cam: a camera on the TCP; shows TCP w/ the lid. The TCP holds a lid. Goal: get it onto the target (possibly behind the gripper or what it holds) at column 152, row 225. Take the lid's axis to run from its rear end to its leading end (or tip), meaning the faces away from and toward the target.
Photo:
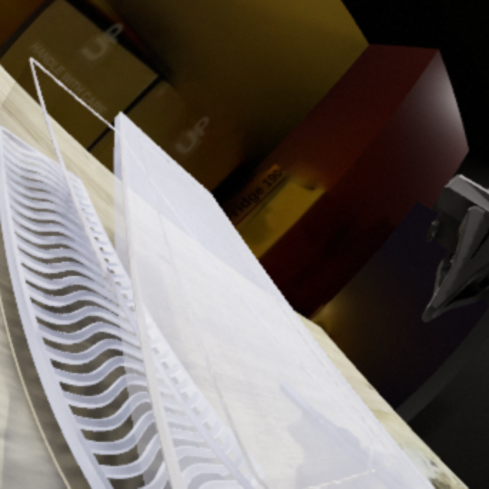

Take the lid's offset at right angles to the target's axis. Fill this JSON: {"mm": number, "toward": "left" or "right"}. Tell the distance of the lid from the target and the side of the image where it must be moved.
{"mm": 27.8, "toward": "left"}

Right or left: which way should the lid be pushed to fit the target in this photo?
It should be pushed to the left.

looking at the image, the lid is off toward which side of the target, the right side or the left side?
the right side

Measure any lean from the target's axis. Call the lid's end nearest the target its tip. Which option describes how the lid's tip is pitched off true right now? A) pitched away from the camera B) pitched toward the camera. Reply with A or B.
A

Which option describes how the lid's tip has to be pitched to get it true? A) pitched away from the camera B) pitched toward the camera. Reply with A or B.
B

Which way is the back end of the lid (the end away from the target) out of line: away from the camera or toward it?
Toward it
